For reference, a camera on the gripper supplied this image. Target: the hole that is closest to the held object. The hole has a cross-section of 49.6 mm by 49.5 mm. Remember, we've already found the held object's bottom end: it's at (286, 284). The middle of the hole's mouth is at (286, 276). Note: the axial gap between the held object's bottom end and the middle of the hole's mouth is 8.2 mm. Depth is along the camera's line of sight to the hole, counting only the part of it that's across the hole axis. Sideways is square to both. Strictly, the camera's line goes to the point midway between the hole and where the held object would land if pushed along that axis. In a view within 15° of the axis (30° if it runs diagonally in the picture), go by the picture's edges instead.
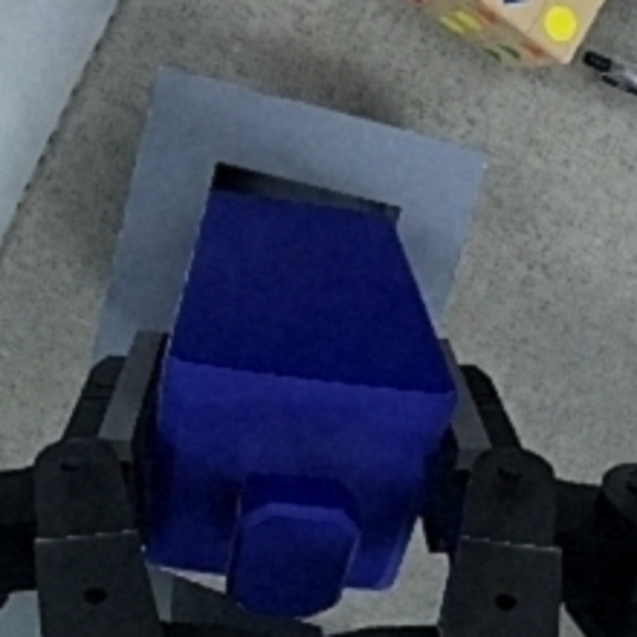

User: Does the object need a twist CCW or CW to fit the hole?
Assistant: It needs a 6° twist CW.
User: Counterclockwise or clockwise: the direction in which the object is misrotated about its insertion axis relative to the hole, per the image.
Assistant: counterclockwise
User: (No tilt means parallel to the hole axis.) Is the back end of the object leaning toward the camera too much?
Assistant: No
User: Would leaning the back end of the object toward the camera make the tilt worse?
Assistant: No
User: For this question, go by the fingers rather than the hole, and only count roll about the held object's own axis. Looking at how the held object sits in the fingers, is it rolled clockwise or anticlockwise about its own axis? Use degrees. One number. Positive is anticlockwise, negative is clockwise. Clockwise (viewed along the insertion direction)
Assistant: -7
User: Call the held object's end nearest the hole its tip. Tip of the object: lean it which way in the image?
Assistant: Left
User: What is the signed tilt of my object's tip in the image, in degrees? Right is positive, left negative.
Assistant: 8°
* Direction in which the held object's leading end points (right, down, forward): [0.03, -0.27, 0.96]
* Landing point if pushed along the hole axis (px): (283, 276)
